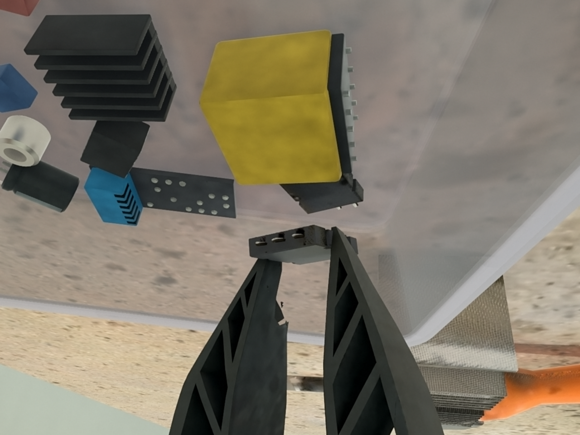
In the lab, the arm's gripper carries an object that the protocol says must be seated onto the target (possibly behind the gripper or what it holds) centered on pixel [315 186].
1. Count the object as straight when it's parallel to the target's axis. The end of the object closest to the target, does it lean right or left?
It leans left.
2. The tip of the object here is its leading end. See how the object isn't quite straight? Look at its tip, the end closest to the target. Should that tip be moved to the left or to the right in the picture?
Right
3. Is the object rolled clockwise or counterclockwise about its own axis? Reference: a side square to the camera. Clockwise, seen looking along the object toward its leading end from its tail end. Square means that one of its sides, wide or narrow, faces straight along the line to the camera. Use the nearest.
Counterclockwise
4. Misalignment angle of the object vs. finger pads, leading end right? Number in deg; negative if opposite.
0
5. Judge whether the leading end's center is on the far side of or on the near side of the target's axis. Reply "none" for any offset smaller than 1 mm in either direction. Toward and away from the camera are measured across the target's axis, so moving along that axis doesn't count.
none
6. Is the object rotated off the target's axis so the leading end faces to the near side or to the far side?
Near side
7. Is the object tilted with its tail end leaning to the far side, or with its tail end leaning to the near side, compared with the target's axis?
Far side
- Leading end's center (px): (305, 238)
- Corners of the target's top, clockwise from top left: (263, 169), (325, 150), (364, 201), (307, 214)
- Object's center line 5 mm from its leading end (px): (306, 256)
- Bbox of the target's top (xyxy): [263, 150, 364, 214]
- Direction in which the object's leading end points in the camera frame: [-0.08, -0.97, 0.24]
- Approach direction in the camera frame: [0.10, -0.84, 0.53]
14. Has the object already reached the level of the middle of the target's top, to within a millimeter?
No
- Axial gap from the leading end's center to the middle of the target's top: 18.2 mm
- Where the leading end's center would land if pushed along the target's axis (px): (310, 184)
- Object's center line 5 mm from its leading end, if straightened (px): (303, 254)
